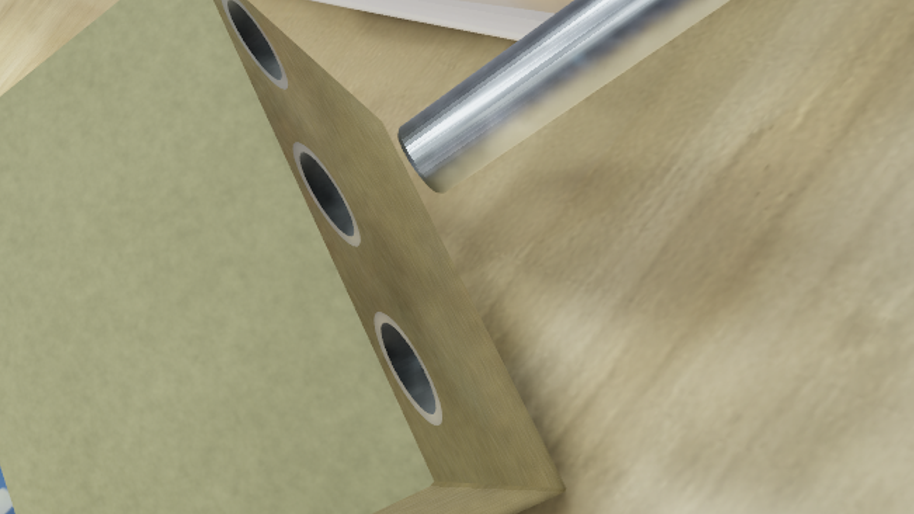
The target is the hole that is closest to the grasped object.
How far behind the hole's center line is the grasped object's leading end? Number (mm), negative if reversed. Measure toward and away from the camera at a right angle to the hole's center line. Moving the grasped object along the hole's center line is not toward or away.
6.1

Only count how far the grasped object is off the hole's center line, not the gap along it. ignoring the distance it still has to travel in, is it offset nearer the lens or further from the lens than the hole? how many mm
further from the lens, 6.1 mm

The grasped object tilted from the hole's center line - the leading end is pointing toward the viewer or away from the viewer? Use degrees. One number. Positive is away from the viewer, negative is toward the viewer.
3

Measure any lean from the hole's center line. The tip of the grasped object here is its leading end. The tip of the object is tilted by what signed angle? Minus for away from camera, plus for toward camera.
-3°

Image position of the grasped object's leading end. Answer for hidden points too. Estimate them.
[418, 162]

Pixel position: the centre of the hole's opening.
[327, 194]

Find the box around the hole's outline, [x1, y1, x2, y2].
[299, 152, 354, 236]

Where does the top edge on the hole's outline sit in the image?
[301, 152]

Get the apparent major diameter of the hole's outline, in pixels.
98 px

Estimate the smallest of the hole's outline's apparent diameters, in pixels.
23 px

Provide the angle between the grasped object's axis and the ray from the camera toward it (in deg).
79°

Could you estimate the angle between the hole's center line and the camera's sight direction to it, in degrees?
77°

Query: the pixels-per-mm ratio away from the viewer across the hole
1.8

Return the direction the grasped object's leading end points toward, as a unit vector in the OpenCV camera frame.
[-0.74, 0.49, 0.45]

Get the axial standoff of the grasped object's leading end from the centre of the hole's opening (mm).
10.8 mm

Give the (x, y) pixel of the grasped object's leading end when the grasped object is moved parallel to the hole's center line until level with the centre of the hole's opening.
[347, 207]

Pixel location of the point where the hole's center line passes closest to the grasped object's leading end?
[401, 147]
